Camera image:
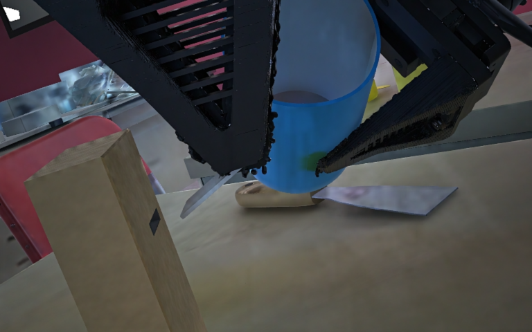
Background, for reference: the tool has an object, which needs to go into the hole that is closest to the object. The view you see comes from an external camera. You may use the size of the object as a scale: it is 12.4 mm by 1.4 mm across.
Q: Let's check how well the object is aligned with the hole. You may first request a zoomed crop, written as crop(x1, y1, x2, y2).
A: crop(130, 130, 280, 280)
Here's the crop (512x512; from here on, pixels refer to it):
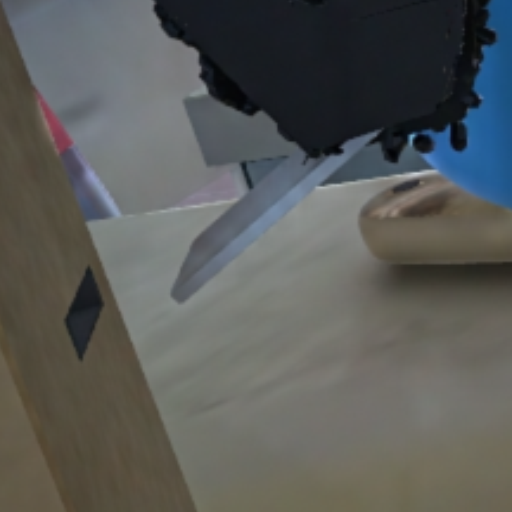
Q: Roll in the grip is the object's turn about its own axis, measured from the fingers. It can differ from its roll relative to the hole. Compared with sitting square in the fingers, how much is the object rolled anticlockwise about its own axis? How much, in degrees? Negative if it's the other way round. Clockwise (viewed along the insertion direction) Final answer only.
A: 1
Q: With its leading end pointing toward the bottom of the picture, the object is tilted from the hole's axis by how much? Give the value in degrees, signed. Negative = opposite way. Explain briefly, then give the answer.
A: Leading end at (185, 273)
10 mm back along its center line: (258, 210)
If it were straight, that would be at (284, 241)
The difference has a component of 37.5 px toward the top of the picture
At about 10.55 px/mm, that's 37.5 / 10.55 = 3.6 mm
Its rear end leans asin(3.6 / 10) = 21° that way, so its leading end points toward the bottom of the picture
So: 21
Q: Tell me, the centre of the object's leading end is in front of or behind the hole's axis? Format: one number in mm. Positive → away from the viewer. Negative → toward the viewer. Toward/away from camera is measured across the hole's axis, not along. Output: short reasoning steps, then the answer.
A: Leading end at (185, 273), hole at (84, 311)
Gap along the axis ≈ 9.9 mm
Pushed straight in, it lands at (86, 305)
Its miss has a component of 3.4 px away from the viewer
Scale that way ≈ 2.38 px/mm
Offset = 3.4 / 2.38 = 1.4 mm
So: 1.4
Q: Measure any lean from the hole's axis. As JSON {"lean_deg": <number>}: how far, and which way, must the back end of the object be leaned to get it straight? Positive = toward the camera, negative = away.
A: {"lean_deg": -18}
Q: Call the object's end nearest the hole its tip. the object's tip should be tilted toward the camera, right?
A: yes
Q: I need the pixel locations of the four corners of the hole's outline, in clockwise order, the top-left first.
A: (88, 272), (100, 304), (81, 353), (67, 319)
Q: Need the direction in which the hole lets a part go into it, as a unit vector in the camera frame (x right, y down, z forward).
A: [-0.95, 0.31, 0.04]
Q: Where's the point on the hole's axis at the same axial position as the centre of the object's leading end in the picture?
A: (184, 279)
